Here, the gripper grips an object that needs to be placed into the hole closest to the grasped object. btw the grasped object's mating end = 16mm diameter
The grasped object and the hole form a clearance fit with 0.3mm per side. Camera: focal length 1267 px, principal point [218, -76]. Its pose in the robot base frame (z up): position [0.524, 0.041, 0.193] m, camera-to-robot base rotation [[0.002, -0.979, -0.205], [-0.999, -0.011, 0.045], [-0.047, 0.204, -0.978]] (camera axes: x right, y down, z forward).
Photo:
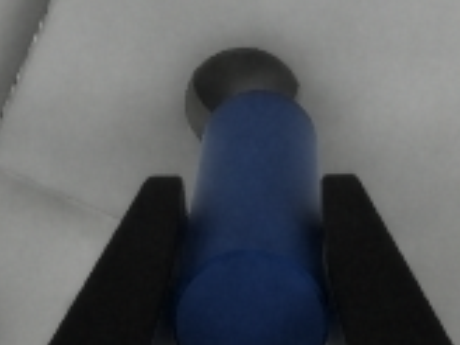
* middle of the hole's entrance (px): [243, 104]
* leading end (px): [260, 142]
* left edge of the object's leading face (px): [203, 139]
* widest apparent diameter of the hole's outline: 117 px
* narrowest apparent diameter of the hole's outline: 110 px
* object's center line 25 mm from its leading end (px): [256, 217]
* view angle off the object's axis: 21°
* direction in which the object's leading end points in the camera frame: [0.05, -0.19, 0.98]
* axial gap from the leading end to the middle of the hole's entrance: 0.56 cm
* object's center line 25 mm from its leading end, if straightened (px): [256, 220]
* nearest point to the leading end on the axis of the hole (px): [242, 117]
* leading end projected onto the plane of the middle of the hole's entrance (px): [260, 128]

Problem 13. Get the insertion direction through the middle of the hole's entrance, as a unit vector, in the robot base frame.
[0.00, 0.00, -1.00]

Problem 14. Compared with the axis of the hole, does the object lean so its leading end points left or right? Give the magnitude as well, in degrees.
0°

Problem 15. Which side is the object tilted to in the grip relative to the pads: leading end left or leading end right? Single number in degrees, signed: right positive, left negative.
0

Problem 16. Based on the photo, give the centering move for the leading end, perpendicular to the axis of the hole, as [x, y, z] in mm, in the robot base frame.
[3.7, 2.5, 0.0]

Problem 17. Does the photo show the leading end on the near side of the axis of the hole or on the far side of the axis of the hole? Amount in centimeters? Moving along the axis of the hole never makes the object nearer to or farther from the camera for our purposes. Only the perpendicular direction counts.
far side, 0.35 cm

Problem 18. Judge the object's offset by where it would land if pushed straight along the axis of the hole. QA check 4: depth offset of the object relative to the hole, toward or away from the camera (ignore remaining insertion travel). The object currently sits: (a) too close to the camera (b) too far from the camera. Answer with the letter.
b

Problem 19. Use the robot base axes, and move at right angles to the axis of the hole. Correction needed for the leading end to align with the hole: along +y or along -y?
+y

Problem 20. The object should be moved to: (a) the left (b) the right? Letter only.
a
